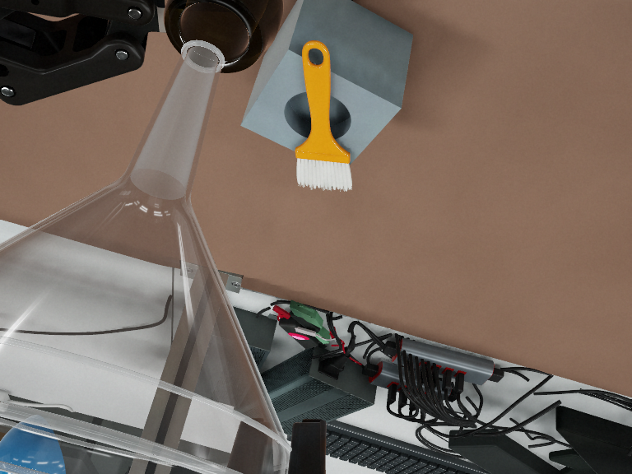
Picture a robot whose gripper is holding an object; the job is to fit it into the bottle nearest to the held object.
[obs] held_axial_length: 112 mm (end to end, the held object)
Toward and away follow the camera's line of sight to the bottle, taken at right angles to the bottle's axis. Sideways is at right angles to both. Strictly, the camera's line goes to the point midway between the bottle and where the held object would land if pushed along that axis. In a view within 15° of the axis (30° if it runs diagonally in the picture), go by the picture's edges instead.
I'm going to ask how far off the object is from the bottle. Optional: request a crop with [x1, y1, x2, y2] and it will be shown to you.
[60, 0, 310, 250]
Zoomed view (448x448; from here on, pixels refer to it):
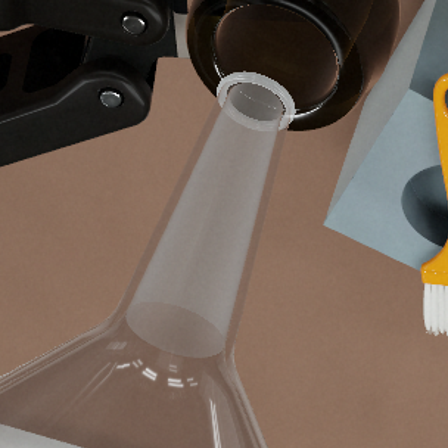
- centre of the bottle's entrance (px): (274, 62)
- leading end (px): (257, 98)
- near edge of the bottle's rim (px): (293, 14)
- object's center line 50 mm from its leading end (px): (158, 374)
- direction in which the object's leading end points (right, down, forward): [0.20, -0.87, 0.46]
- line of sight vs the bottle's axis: 43 deg
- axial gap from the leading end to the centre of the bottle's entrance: 5.5 mm
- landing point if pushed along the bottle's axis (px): (267, 74)
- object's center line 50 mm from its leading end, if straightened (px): (154, 349)
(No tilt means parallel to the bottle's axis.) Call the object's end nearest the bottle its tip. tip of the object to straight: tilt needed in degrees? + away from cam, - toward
+7°
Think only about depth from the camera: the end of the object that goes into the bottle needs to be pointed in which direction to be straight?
Away from the camera
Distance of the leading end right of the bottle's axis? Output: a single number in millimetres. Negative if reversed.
-0.3
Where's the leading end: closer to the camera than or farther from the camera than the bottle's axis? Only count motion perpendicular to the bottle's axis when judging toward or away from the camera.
farther
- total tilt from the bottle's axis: 7 deg
